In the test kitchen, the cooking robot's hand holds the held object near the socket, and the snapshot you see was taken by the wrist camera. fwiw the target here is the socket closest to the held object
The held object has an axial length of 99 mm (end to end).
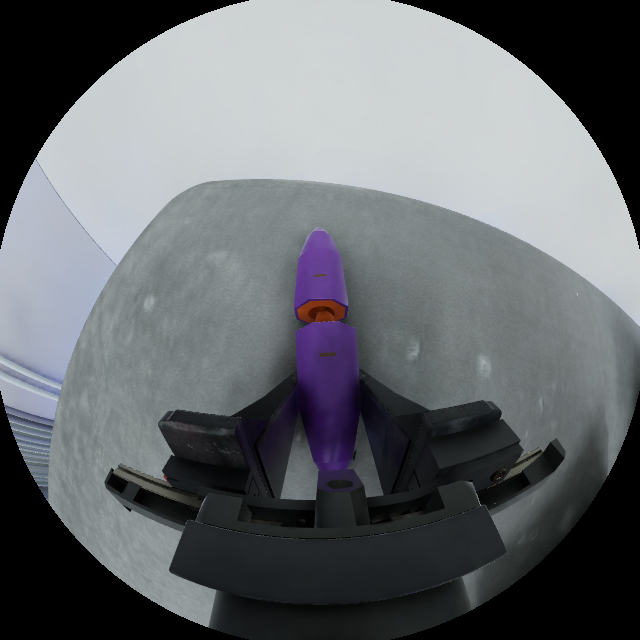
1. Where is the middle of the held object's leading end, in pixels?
(324, 312)
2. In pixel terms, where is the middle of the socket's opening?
(321, 313)
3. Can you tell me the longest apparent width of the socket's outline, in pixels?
26 px
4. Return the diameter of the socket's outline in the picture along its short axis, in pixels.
13 px
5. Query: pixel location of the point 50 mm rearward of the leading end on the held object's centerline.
(329, 394)
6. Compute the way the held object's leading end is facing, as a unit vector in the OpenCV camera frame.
[-0.04, -0.88, 0.47]
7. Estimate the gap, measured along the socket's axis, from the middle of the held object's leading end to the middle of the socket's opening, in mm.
2 mm
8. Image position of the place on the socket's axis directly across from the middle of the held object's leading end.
(321, 316)
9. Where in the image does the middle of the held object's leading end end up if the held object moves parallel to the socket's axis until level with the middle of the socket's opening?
(324, 309)
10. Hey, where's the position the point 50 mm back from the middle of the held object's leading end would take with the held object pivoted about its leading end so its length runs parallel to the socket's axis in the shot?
(327, 394)
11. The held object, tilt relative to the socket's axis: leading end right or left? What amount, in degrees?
left, 1 degree
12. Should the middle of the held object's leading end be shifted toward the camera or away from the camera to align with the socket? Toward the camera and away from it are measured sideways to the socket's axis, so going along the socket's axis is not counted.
away
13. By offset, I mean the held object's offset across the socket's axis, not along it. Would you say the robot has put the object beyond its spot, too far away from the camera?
No
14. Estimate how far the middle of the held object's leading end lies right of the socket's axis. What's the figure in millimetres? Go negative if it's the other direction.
2
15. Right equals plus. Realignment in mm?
-2 mm
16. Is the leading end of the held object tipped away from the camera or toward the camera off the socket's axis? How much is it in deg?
0 degrees
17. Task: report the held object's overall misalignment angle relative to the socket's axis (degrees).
1 degree
